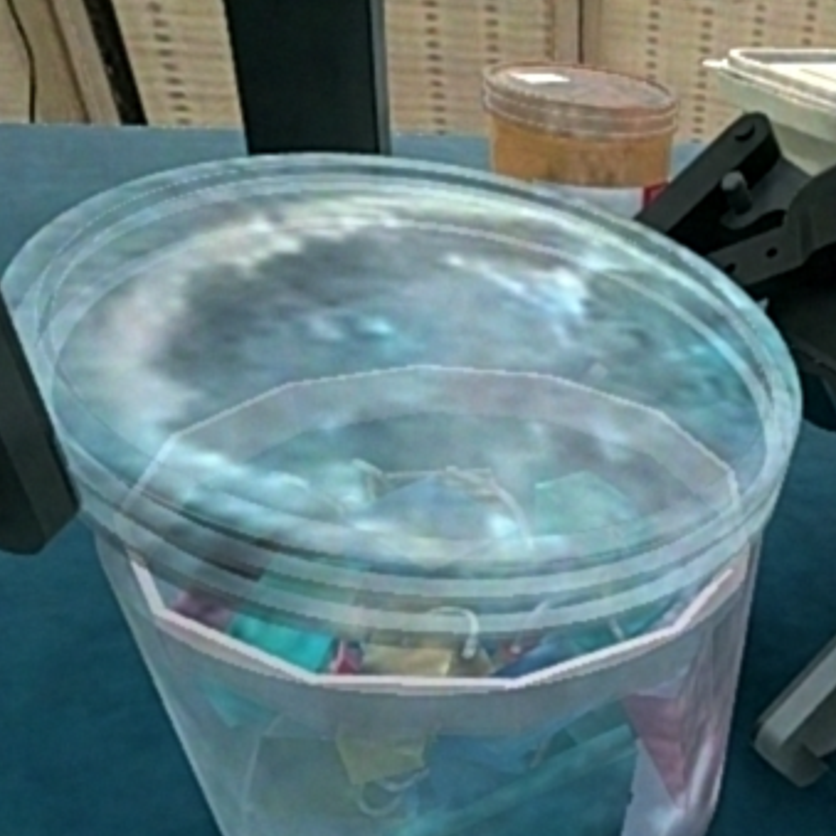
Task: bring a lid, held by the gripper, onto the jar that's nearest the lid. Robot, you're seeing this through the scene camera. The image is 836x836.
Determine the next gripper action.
Swing the lid's rear end 4° left and 7° away from the camera, pivoting on its leading end. Move the lid 1.9 mm towards the camera. Then guide it straight on.
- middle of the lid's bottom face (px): (448, 397)
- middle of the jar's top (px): (457, 492)
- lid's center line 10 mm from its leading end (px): (446, 332)
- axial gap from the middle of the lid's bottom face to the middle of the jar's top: 14.4 mm
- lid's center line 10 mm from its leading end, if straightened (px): (440, 327)
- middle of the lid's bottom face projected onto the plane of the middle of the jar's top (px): (457, 485)
